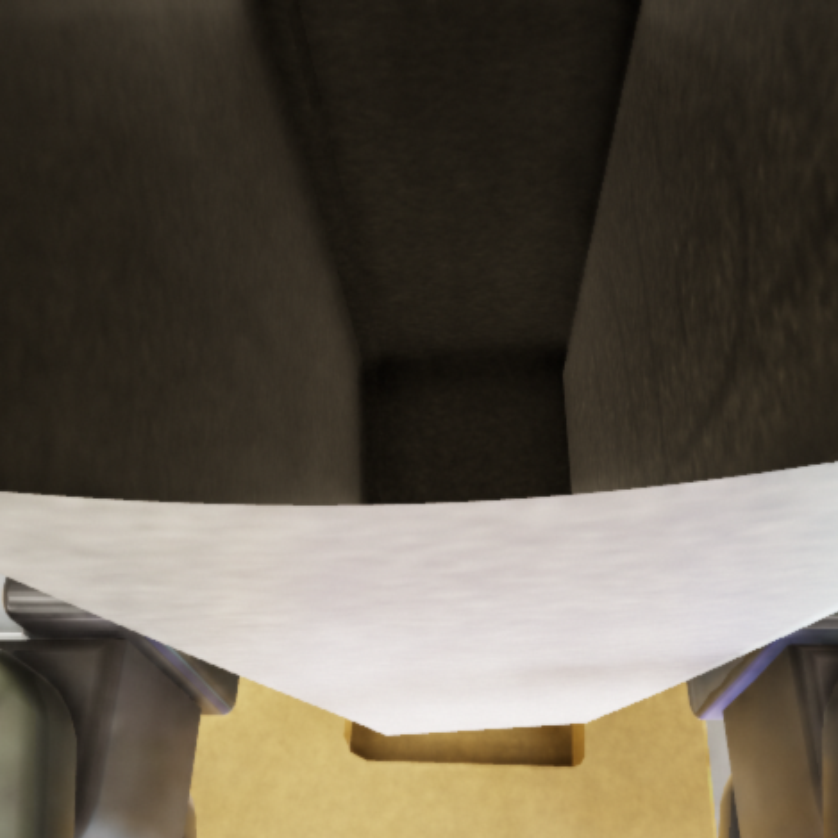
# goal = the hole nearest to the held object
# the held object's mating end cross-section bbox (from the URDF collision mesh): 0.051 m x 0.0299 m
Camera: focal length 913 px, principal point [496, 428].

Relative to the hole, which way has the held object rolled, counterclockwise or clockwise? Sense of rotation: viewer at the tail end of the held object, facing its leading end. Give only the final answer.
Counterclockwise
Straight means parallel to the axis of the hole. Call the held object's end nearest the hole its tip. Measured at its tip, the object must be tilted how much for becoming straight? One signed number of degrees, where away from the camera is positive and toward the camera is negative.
-9°
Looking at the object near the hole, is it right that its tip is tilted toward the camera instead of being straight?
No
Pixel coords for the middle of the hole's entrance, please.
[471, 569]
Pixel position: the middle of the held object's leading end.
[474, 531]
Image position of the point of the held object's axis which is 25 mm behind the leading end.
[471, 474]
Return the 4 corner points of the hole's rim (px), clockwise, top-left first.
[372, 406], [579, 416], [591, 767], [337, 759]
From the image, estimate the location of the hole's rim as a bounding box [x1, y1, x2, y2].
[337, 406, 591, 767]
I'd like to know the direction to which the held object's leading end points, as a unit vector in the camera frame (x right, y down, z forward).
[-0.01, 0.36, 0.93]
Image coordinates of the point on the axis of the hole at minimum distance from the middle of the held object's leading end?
[476, 528]
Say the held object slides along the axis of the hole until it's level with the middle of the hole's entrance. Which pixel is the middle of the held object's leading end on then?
[469, 572]
